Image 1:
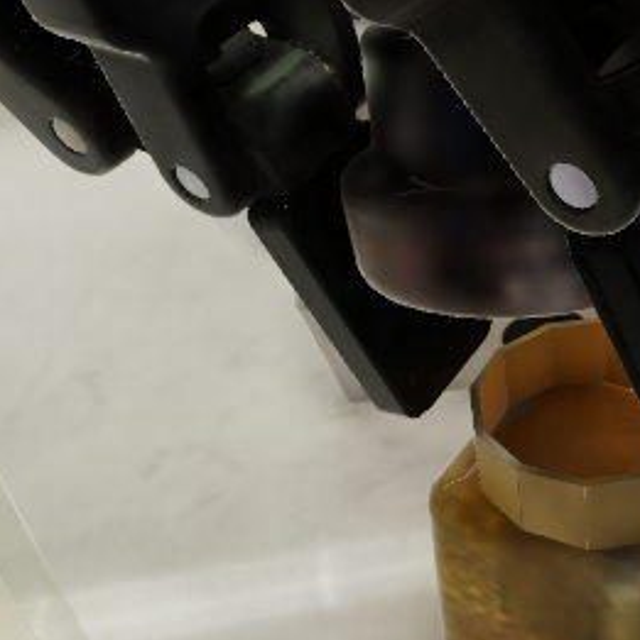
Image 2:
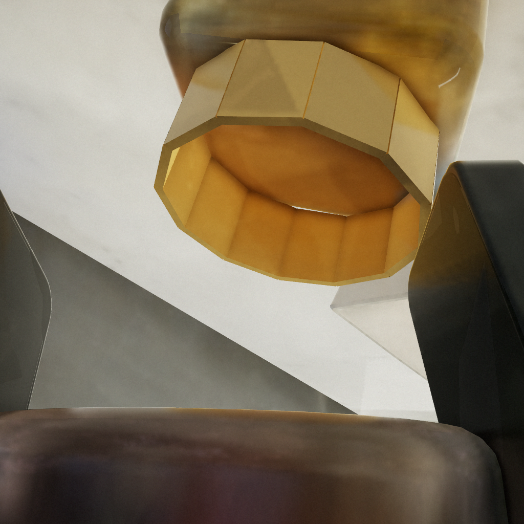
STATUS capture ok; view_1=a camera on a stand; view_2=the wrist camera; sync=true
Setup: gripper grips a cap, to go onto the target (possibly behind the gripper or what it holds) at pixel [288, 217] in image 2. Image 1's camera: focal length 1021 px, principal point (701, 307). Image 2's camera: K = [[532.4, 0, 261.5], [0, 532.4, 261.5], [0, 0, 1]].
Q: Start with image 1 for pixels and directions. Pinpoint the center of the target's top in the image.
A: (596, 393)

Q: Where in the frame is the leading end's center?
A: (545, 256)

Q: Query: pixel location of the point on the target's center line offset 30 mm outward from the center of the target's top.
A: (593, 228)

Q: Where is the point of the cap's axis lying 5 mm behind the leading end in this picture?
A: (539, 219)

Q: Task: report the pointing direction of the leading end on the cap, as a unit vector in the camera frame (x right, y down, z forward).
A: [0.08, 0.91, 0.40]

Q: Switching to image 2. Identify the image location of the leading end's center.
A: (226, 426)

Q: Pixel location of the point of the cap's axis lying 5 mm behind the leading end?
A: (224, 484)

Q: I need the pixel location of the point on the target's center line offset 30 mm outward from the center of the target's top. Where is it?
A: (231, 433)

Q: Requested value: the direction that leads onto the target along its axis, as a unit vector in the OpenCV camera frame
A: [0.24, -0.85, 0.47]

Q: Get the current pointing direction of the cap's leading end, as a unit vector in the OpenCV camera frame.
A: [0.02, -0.93, 0.36]

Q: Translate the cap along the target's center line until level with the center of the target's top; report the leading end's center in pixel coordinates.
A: (295, 168)

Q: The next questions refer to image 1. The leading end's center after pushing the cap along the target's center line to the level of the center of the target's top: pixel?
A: (554, 434)

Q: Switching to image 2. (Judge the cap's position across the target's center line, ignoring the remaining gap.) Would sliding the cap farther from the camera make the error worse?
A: No

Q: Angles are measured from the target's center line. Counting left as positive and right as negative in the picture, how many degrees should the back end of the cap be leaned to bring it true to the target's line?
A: 13°

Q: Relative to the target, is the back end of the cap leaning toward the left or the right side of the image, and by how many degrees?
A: Toward the right side, 13 degrees

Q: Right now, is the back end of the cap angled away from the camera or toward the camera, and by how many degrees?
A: Away from the camera, 7 degrees

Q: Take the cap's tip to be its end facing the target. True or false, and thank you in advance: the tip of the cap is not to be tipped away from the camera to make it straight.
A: False

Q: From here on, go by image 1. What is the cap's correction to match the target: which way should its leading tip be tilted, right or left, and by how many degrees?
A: Left, 5 degrees
